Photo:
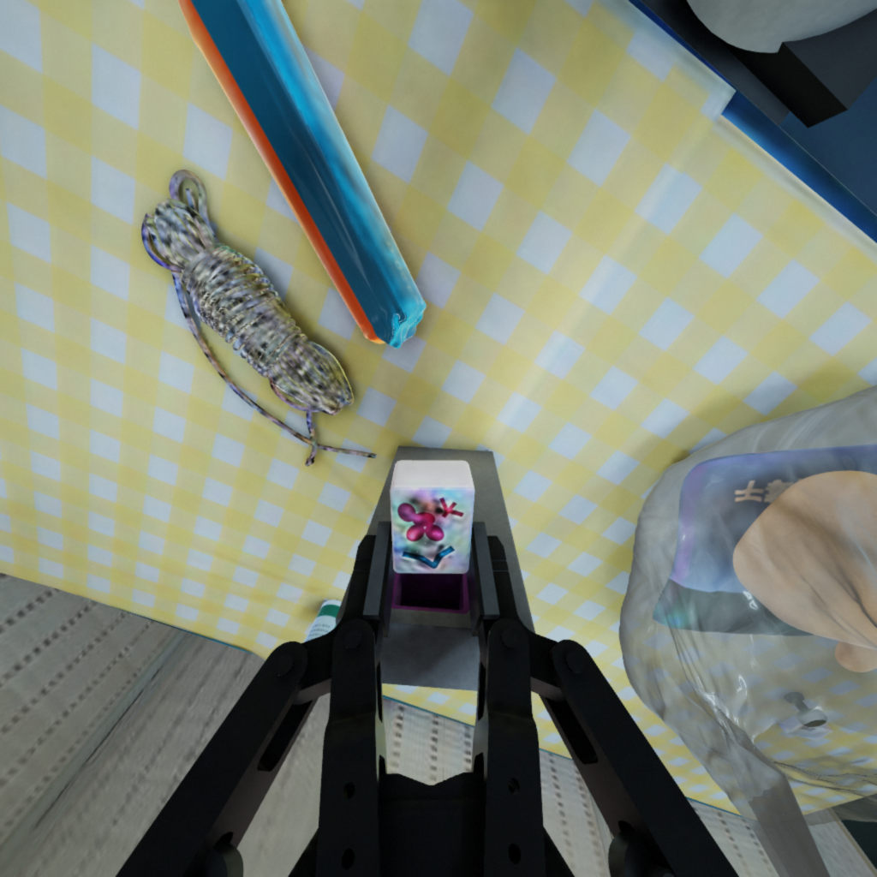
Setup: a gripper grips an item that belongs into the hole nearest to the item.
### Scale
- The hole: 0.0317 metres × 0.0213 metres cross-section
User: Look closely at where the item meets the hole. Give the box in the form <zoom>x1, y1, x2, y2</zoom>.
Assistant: <zoom>260, 430, 540, 710</zoom>
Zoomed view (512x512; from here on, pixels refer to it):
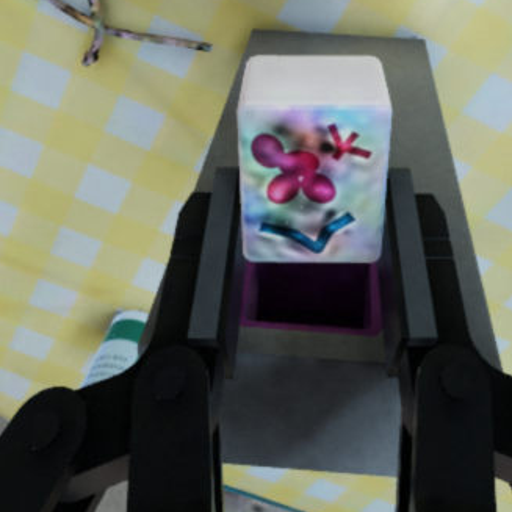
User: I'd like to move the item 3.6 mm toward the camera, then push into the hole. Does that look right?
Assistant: No. That move goes the wrong way. Turn the item 4 deg clockwise, as seen from its back end. Shift the item 3.6 mm away from the camera. Then push it straight in.
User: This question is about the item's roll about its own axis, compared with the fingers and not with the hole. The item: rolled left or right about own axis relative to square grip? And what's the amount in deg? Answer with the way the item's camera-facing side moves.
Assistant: 0 deg
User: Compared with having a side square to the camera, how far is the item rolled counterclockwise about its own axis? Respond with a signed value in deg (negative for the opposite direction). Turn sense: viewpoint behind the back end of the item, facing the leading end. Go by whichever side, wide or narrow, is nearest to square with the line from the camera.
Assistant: 2
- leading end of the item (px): (311, 230)
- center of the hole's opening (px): (310, 287)
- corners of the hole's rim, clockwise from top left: (256, 249), (369, 257), (371, 329), (243, 320)
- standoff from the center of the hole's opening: 24.3 mm
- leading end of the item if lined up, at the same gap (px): (313, 218)
